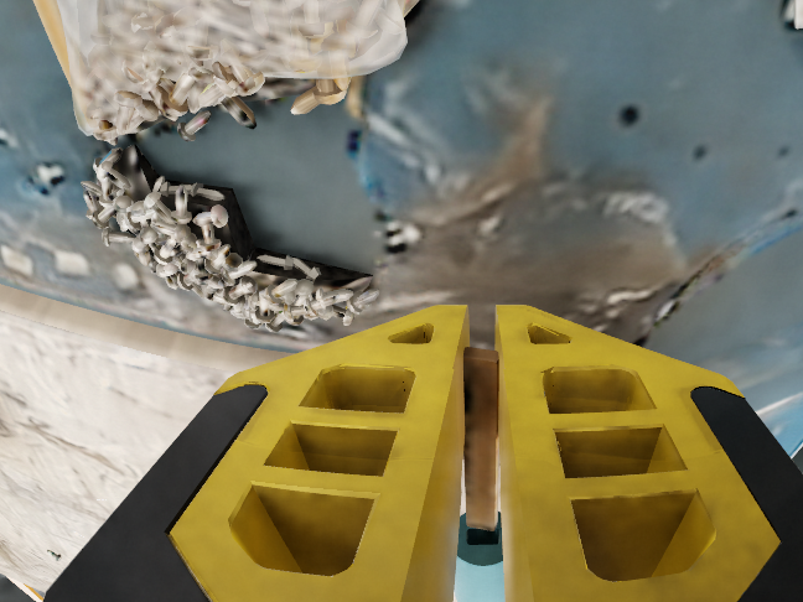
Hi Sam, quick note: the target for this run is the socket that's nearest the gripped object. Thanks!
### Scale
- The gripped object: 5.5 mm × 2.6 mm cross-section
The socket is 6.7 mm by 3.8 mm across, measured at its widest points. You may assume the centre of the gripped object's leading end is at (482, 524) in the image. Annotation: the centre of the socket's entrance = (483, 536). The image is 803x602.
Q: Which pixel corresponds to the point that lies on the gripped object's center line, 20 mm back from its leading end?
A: (481, 462)
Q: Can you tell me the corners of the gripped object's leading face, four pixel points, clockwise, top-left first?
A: (469, 516), (498, 521), (495, 532), (465, 527)
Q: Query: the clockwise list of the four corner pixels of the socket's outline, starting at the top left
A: (466, 528), (500, 528), (500, 544), (466, 544)
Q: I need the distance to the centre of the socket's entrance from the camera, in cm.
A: 13.5 cm
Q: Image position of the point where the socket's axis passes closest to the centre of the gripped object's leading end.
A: (483, 515)
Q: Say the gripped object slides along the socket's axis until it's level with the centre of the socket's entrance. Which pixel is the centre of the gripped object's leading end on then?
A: (482, 545)
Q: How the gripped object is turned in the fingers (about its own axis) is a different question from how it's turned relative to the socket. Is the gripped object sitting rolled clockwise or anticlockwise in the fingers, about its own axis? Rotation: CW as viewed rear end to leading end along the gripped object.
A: clockwise
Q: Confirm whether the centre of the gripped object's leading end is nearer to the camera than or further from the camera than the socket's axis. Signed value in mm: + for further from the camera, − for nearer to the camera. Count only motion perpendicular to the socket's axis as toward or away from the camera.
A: -2
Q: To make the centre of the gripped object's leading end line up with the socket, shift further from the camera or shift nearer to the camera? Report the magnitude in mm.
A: 2 mm further
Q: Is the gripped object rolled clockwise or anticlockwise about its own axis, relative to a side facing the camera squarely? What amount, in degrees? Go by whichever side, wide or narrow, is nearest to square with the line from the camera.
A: 13° clockwise
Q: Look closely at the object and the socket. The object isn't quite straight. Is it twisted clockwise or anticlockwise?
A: clockwise
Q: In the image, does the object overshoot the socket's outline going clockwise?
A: Yes.
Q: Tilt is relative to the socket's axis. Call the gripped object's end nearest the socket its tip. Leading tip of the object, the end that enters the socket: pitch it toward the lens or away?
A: Away
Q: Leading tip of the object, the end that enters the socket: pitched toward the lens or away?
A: Toward the lens
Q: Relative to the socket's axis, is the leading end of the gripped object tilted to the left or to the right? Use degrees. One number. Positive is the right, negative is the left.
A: 0
